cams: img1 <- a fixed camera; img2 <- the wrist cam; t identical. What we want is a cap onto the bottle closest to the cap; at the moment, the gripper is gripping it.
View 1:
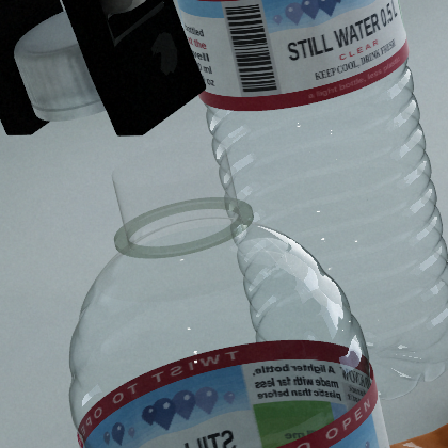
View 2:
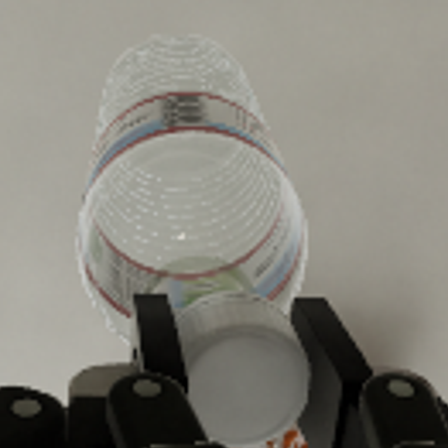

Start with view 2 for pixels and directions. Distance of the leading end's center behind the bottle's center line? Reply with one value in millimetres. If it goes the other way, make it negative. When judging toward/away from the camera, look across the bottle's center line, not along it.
-10.0

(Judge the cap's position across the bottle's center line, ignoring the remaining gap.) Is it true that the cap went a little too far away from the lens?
No

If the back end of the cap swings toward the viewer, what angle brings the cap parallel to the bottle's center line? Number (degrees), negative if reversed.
-6

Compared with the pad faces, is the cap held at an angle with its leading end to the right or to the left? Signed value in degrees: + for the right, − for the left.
1

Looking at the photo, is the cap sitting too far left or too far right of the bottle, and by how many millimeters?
Too far right, 5.7 mm

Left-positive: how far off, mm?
-5.7 mm

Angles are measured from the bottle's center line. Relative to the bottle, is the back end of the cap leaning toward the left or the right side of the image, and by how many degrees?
Toward the right side, 5 degrees
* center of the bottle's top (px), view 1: (182, 223)
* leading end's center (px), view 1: (99, 88)
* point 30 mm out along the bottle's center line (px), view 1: (151, 89)
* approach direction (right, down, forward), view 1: [0.23, 0.91, 0.34]
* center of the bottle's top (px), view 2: (198, 313)
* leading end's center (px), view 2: (229, 355)
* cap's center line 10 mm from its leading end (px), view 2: (237, 379)
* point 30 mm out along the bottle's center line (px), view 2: (204, 385)
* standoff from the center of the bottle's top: 34.3 mm
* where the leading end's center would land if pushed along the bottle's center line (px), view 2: (218, 274)
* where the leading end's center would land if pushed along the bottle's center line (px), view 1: (135, 242)

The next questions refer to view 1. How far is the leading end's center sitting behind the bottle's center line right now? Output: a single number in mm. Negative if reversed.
-4.8

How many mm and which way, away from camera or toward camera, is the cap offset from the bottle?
4.8 mm toward the camera.

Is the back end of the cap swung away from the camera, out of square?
No

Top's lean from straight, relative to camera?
2° toward the camera.
